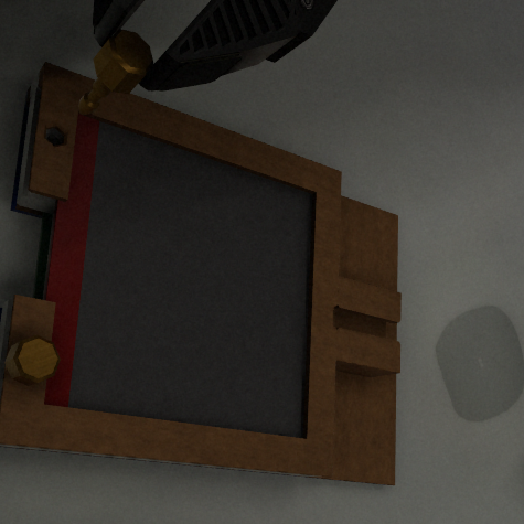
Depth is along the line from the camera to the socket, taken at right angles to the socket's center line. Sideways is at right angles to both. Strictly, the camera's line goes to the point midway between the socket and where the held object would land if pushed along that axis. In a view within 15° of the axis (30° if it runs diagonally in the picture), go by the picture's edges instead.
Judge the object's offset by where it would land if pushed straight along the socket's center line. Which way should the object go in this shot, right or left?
It should go left.

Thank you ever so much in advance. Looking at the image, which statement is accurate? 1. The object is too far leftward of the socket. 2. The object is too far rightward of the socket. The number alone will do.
2

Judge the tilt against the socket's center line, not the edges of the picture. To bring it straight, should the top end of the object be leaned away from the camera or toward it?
Lean it 8.1 degrees toward the camera.

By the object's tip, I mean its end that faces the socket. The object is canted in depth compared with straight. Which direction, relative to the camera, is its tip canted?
Toward the camera
